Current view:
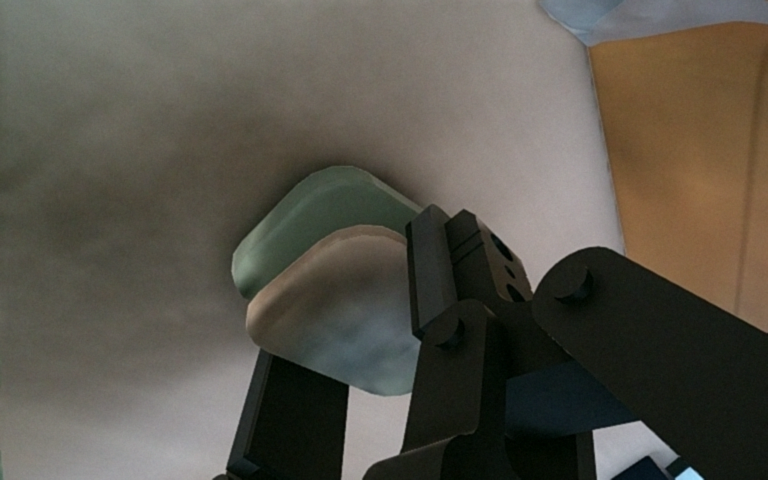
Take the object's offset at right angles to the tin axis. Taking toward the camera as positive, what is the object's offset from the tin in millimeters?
-1 mm
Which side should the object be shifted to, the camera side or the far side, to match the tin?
The camera side, 1 mm.
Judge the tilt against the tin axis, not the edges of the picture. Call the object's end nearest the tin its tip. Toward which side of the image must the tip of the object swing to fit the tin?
Left
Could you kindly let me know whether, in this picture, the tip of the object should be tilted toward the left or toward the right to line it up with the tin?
The tip should be tilted toward the left.
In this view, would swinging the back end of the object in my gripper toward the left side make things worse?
Yes
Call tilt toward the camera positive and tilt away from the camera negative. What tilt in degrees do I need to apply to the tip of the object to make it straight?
+5°
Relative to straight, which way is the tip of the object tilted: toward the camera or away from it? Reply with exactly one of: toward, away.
away
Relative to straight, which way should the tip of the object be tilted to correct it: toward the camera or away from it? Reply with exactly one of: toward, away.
toward
